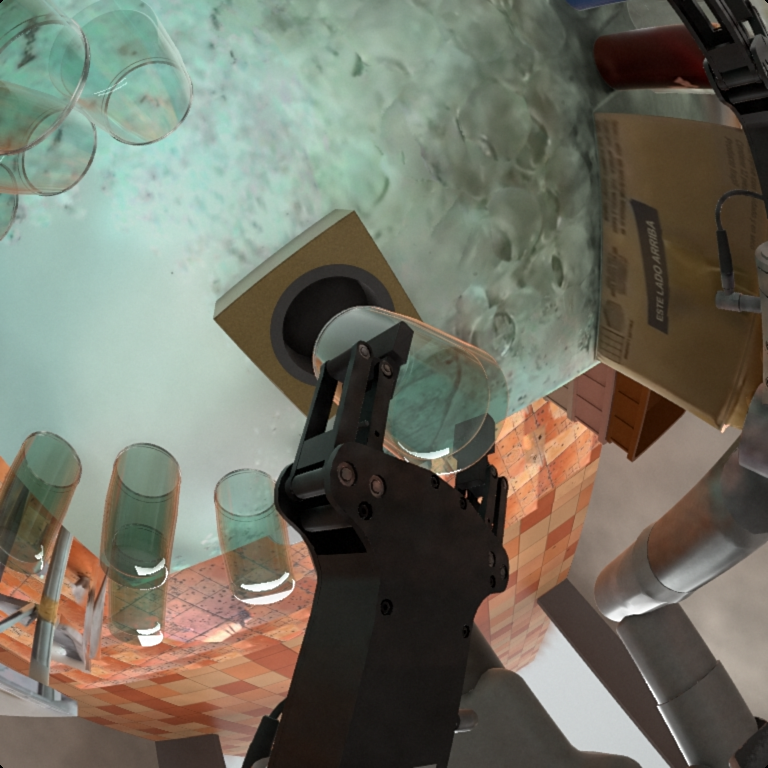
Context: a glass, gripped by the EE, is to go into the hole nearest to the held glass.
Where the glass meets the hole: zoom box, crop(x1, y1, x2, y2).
crop(180, 240, 510, 570)
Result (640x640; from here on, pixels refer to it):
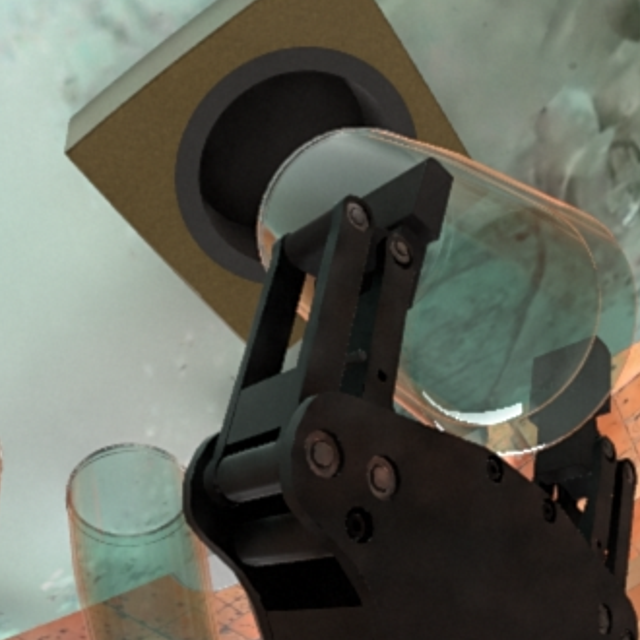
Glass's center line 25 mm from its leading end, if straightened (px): (382, 258)
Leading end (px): (354, 226)
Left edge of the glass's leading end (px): (257, 243)
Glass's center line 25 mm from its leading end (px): (381, 243)
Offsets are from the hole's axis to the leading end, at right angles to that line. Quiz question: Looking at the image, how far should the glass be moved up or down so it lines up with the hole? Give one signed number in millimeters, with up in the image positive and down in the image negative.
+13 mm
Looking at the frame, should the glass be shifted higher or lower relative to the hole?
Higher
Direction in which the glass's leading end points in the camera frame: [-0.37, -0.26, 0.89]
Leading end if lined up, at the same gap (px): (320, 195)
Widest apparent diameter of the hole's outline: 206 px
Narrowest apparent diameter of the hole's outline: 187 px
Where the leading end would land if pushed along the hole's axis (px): (333, 201)
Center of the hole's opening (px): (301, 172)
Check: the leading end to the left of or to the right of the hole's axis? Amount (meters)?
0.011 m right
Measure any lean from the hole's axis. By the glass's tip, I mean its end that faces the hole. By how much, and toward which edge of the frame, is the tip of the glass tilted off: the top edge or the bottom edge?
11° toward the bottom edge
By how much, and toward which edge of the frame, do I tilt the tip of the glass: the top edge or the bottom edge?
11° toward the top edge
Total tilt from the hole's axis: 11°
